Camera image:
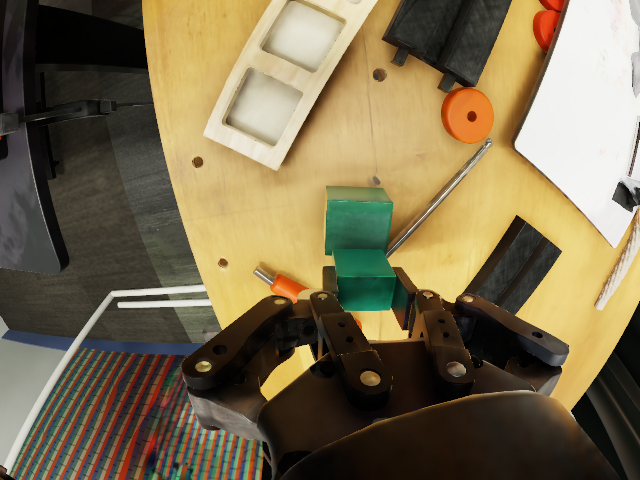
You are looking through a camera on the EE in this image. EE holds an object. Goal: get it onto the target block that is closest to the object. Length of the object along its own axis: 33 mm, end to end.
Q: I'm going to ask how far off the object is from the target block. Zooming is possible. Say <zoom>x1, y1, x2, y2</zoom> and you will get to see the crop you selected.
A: <zoom>260, 160, 470, 370</zoom>
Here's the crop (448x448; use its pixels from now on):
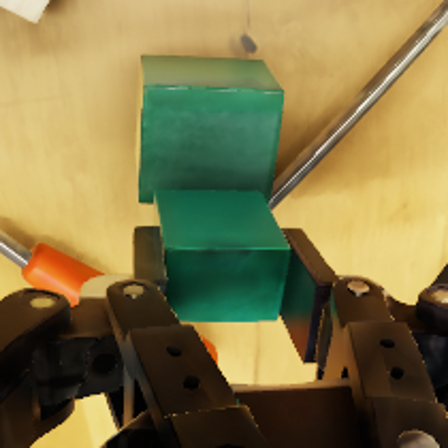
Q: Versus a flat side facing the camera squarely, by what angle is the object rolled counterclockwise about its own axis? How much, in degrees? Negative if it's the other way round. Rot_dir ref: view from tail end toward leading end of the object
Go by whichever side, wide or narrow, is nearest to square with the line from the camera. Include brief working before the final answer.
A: Across its leading end, its midline runs from (152, 223) to (257, 224)
Square to the camera, that would run from (153, 234) to (256, 212)
So it's rolled about 15° clockwise
=> -15
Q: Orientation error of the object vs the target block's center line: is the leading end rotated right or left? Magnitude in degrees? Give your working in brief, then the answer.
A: Leading end at (205, 223)
30 mm back along its center line: (217, 284)
If it were straight, that would be at (217, 283)
The difference has a component of 0.5 px left
At about 3.87 px/mm, that's 0.5 / 3.87 = 0.1 mm
Its tail end leans asin(0.1 / 30) = 0° that way
=> 0 degrees
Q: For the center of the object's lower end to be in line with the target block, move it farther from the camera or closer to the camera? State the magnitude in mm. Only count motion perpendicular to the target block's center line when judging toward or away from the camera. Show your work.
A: Leading end at (205, 223), target block at (210, 149)
Gap along the axis ≈ 0.4 mm
Pushed straight on, it lands at (205, 223)
Its miss has a component of 69.8 px farther from the camera
Scale that way ≈ 3.03 px/mm
Offset = 69.8 / 3.03 = 23.0 mm
=> 23.0 mm closer
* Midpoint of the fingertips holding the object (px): (215, 258)
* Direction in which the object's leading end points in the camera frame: [0.00, -0.45, 0.89]
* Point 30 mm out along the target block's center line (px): (225, 201)
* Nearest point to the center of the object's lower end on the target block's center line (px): (210, 150)
